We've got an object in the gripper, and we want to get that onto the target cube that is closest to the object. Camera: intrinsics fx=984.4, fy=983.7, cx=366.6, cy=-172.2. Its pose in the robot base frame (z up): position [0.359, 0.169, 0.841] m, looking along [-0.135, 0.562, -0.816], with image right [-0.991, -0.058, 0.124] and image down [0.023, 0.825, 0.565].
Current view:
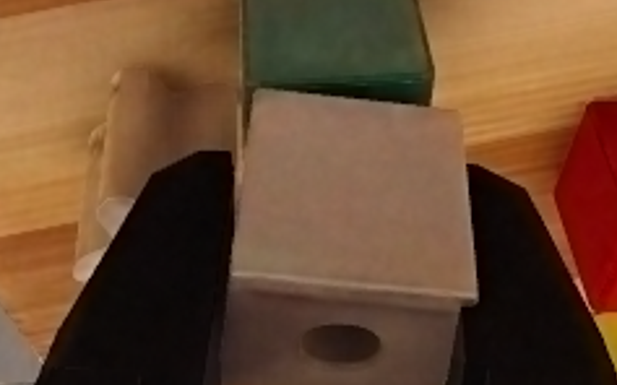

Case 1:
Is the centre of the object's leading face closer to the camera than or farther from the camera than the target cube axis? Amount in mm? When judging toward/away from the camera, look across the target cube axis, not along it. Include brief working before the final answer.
Leading end at (345, 159), target cube at (338, 145)
Gap along the axis ≈ 5.1 mm
Pushed straight on, it lands at (341, 131)
Its miss has a component of 13.4 px closer to the camera
Scale that way ≈ 4.08 px/mm
Offset = 13.4 / 4.08 = 3.3 mm
Answer: closer, 3.3 mm

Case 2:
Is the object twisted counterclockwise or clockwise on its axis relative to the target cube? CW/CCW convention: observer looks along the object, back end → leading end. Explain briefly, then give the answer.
Across its leading end, its midline runs from (245, 148) to (443, 169)
Matched to the target cube, that would run from (244, 154) to (444, 163)
So it's rolled about 6° clockwise
Answer: clockwise

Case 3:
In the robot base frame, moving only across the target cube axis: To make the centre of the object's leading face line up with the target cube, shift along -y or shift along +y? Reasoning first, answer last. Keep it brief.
Move right ≈ -0.8 mm, along [-0.99, -0.12, 0.00]
Move farther from the camera ≈ 3.3 mm, along [-0.12, 0.99, 0.00]
y: -0.8 × -0.12 + 3.3 × 0.99 = 3.4 mm
Answer: +y

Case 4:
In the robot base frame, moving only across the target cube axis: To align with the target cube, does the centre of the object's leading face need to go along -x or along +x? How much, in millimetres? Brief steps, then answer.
Move right ≈ -0.8 mm, along [-0.99, -0.12, 0.00]
Move farther from the camera ≈ 3.3 mm, along [-0.12, 0.99, 0.00]
x: -0.8 × -0.99 + 3.3 × -0.12 = 0.4 mm
Answer: +x, 0.4 mm

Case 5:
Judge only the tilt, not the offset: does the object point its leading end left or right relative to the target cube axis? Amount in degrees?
right, 8°

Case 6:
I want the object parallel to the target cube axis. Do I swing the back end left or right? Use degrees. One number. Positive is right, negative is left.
8

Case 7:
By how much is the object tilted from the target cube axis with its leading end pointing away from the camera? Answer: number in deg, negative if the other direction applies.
1

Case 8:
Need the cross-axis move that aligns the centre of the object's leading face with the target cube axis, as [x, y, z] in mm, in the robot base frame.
[0.4, 3.4, 0.0]

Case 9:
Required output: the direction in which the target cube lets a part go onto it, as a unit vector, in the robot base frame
[0.00, 0.00, -1.00]

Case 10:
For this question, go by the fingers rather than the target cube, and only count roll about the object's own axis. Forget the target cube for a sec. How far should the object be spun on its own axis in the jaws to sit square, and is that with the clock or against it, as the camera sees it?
6 degrees against the clock

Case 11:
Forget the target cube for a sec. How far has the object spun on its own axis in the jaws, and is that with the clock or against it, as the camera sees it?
6 degrees with the clock

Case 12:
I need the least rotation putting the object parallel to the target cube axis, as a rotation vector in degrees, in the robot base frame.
[0, -8, 0]
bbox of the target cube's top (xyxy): [244, 76, 437, 209]
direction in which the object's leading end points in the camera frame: [0.01, -0.57, 0.82]
